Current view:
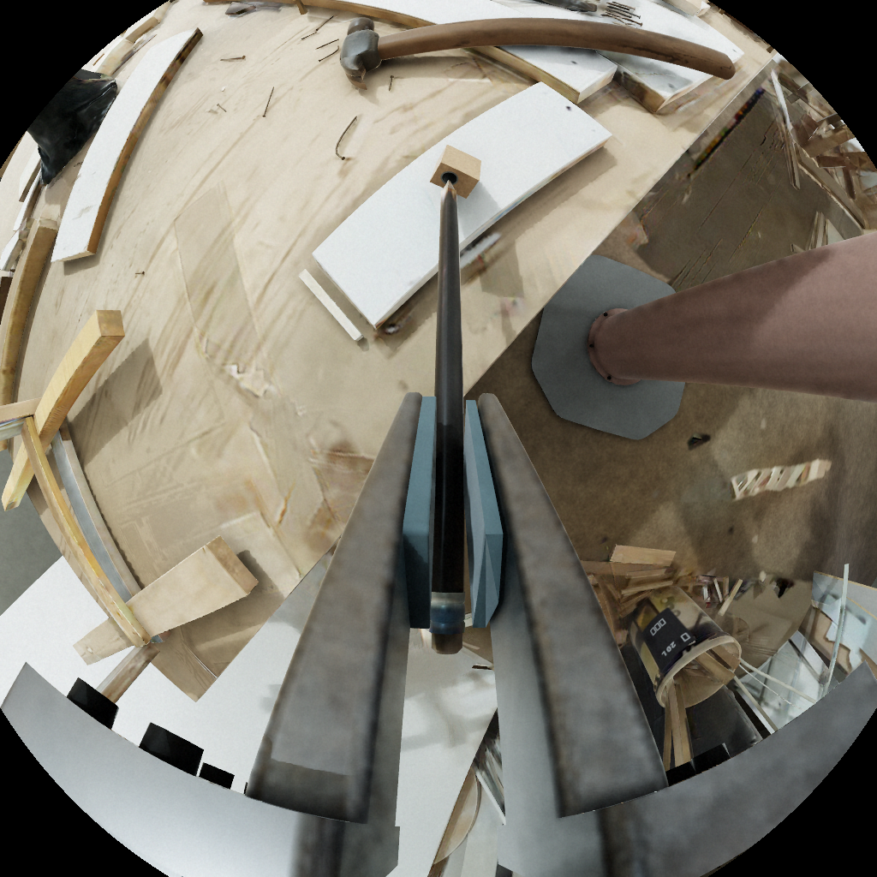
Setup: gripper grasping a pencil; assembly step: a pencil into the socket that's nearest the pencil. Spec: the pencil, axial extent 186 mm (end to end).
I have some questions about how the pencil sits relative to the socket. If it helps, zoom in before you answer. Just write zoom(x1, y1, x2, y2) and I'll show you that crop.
zoom(420, 140, 520, 240)
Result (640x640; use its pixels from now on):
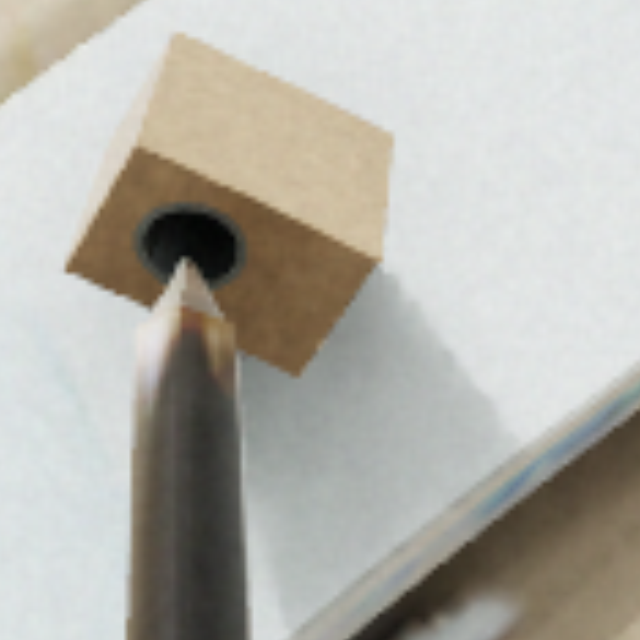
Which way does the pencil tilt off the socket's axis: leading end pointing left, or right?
Left
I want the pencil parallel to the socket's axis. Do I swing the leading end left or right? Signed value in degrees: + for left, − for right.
-6
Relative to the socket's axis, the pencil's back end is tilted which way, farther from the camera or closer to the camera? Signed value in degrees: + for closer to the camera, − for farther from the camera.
1
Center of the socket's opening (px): x=190, y=247
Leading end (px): x=187, y=262
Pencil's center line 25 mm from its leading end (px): x=188, y=409
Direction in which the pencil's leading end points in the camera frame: [0.02, -0.92, 0.39]
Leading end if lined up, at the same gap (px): x=188, y=252
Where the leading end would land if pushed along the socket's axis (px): x=189, y=256
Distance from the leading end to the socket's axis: 1 mm
